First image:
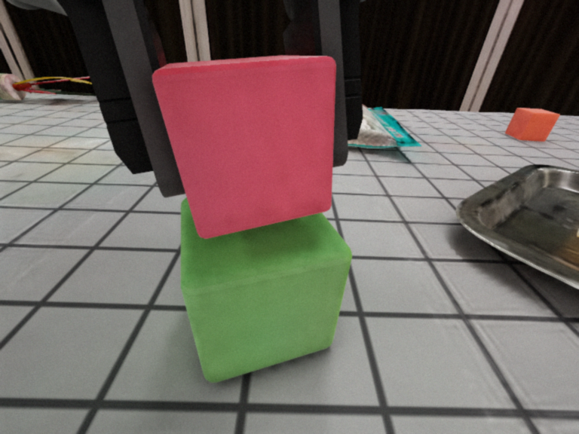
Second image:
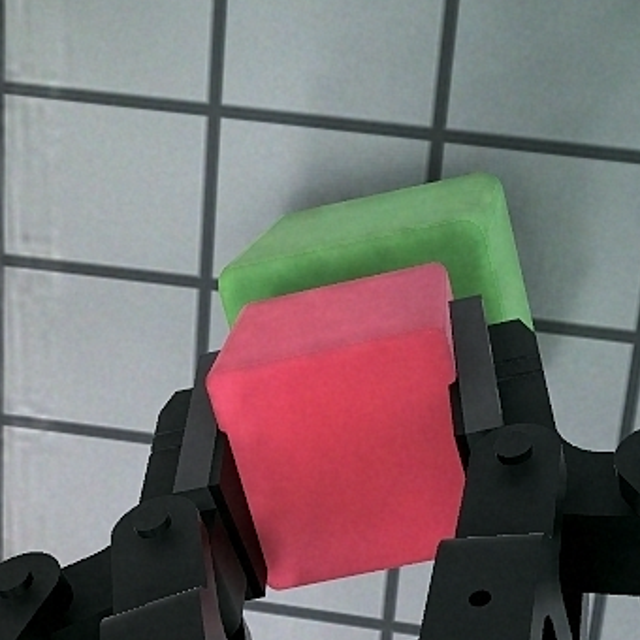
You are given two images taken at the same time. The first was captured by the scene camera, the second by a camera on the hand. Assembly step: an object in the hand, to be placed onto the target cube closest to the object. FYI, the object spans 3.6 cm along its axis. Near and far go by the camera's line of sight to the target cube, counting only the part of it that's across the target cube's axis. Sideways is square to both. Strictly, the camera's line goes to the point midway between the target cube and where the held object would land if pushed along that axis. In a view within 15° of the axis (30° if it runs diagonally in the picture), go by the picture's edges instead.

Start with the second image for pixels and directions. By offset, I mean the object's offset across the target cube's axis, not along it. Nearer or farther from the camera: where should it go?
farther
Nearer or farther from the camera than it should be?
nearer
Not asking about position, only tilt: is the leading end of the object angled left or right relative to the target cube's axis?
left
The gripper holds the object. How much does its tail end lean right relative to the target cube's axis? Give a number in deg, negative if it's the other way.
6
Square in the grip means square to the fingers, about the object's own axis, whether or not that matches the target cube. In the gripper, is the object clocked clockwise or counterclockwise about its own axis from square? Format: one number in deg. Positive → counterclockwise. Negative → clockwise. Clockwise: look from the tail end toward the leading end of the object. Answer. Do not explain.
0
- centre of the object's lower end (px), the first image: [255, 196]
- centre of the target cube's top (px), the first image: [257, 218]
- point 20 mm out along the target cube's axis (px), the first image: [255, 162]
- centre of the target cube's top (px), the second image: [374, 374]
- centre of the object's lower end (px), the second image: [367, 379]
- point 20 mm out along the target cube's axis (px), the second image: [356, 413]
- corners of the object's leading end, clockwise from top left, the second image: [240, 302], [444, 257], [490, 453], [294, 493]
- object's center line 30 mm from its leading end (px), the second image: [354, 448]
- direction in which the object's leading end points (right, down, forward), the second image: [0.03, -0.32, 0.95]
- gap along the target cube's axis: 10 mm
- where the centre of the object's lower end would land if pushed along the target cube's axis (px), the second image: [376, 361]
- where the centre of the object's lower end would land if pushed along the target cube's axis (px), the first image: [256, 223]
